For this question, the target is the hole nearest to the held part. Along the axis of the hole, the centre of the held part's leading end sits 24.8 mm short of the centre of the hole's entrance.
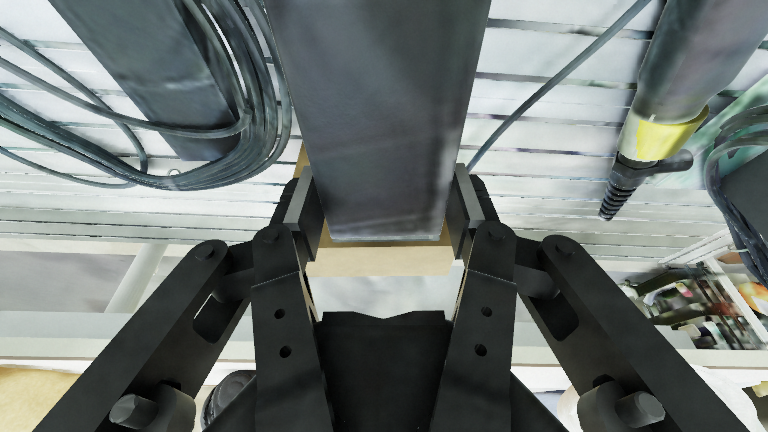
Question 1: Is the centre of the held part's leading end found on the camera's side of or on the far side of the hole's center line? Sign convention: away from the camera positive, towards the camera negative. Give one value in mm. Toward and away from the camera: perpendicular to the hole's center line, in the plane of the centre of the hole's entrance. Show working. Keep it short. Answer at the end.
Leading end at (385, 222), hole at (385, 225)
Gap along the axis ≈ 24.8 mm
Pushed straight in, it lands at (387, 246)
Its miss has a component of 21.0 px towards the camera
Scale that way ≈ 1.42 px/mm
Offset = 21.0 / 1.42 = 14.8 mm
Final answer: -14.8
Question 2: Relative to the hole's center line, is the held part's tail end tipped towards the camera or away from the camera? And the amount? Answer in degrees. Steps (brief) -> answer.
If it were straight, the held part would be seen about 33° from end-on
It's seen about 39° from end-on
Its tail end leans 39 - 33 = 6° away from the camera, so its leading end points towards the camera
Final answer: away, 6 degrees
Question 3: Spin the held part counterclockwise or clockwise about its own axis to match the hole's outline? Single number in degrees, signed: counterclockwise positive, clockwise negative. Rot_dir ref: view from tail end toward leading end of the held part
-1
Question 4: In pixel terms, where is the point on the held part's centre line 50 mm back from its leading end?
(378, 139)
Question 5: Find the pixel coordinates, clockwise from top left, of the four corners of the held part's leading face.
(335, 211), (436, 207), (441, 235), (330, 239)
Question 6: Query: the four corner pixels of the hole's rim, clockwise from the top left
(341, 212), (430, 210), (433, 238), (338, 240)
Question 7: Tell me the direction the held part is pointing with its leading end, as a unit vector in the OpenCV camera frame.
[0.06, 0.65, 0.76]
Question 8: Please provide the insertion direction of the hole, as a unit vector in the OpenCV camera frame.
[0.05, 0.57, 0.82]
